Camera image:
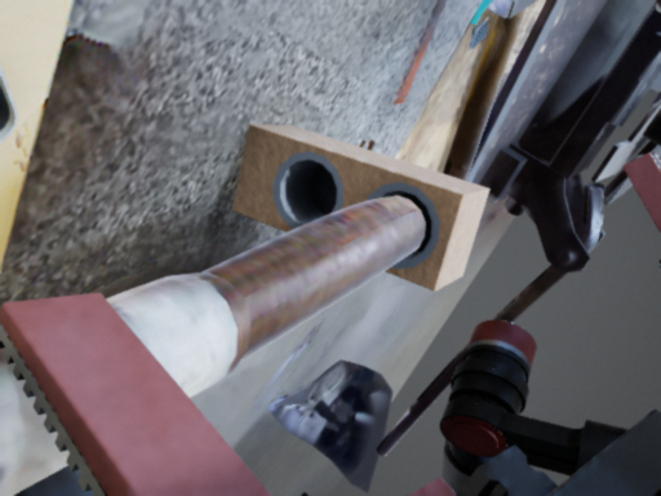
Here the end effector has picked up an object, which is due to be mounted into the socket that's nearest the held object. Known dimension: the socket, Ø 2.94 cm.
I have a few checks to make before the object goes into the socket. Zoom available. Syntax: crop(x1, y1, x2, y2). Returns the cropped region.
crop(250, 120, 450, 320)
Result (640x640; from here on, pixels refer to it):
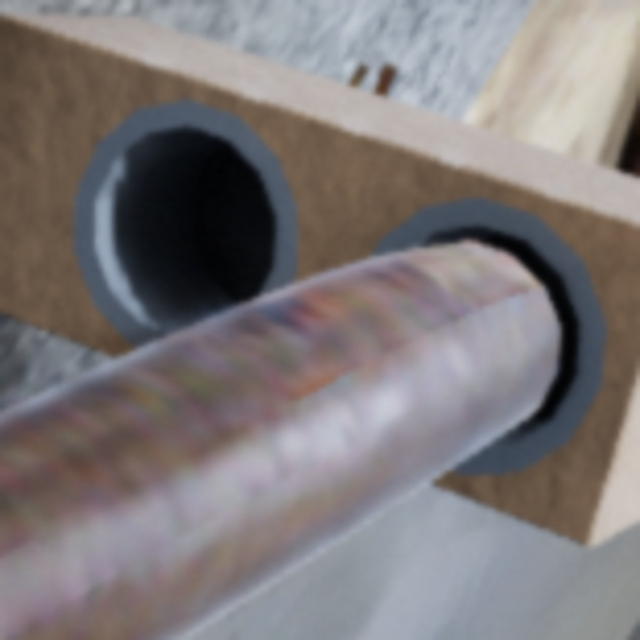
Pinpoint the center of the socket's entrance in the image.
[473, 338]
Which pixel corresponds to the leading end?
[467, 339]
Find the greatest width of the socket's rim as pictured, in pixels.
223 px
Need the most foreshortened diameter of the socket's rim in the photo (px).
203 px
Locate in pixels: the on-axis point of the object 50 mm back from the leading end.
[297, 420]
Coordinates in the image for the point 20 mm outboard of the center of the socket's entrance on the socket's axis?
[409, 356]
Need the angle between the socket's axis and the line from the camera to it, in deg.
24.0°
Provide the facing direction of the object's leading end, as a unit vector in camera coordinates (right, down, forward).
[0.45, -0.20, 0.87]
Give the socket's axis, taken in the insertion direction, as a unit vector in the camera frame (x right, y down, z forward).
[0.48, -0.14, 0.87]
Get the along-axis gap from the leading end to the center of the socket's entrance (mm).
2 mm
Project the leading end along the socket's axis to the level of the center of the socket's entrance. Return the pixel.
[474, 337]
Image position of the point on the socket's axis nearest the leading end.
[466, 340]
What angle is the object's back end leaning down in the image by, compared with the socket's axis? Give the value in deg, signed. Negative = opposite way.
4.0
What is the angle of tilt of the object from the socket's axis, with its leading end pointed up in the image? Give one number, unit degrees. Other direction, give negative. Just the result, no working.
4.0
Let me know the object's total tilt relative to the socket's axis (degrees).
4.0°
